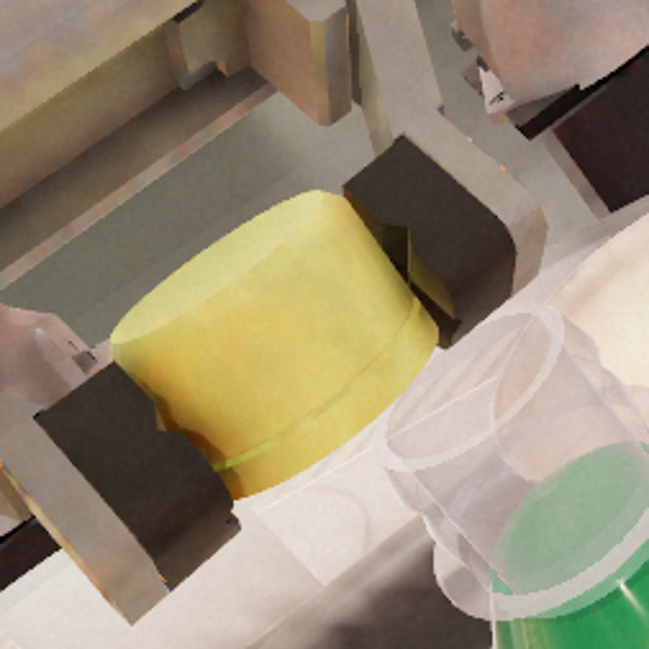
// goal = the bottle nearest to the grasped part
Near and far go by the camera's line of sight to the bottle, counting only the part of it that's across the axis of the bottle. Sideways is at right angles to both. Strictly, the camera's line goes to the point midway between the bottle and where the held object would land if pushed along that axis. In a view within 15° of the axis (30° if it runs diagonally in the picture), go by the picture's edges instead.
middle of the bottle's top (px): (466, 383)
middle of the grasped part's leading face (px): (319, 405)
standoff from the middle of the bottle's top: 6 mm
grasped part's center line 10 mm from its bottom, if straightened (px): (262, 340)
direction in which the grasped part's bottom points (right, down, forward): [0.54, 0.81, 0.24]
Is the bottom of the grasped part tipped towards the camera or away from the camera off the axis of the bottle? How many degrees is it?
6° towards
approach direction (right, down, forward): [0.58, 0.74, 0.34]
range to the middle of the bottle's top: 14.5 cm
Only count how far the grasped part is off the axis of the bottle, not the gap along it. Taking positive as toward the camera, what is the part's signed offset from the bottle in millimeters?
-7 mm
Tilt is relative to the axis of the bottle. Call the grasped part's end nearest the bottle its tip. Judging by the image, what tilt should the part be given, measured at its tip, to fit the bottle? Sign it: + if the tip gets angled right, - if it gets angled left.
5°
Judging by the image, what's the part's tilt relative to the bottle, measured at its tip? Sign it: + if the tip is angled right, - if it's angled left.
-5°
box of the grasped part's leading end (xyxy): [202, 318, 438, 502]
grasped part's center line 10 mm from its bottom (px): (267, 333)
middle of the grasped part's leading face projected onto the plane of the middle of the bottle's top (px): (353, 444)
